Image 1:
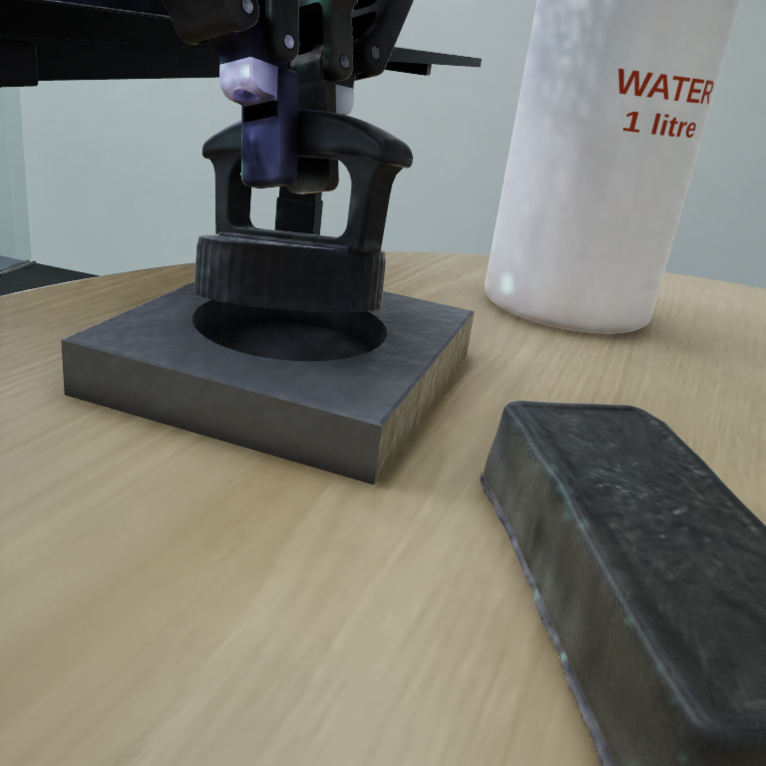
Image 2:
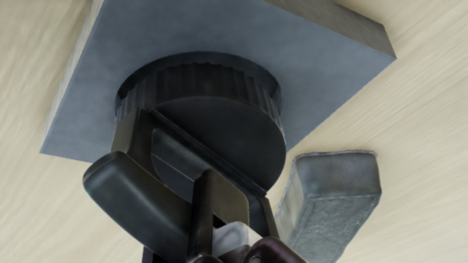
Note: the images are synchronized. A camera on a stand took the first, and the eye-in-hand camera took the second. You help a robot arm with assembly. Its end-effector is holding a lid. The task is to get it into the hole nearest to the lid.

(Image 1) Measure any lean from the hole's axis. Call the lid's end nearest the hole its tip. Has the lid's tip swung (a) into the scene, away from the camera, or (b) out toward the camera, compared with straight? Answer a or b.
b
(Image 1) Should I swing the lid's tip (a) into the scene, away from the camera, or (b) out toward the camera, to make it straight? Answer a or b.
a
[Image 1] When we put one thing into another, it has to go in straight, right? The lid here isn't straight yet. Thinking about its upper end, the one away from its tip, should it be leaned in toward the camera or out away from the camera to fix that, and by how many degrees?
In toward the camera, 13 degrees.
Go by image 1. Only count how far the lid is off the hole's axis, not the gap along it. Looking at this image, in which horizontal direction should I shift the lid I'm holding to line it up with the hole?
To the right.
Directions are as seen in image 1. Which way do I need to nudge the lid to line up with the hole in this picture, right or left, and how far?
Right, 1.4 mm
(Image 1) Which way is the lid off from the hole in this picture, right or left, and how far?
Left, 1.4 mm
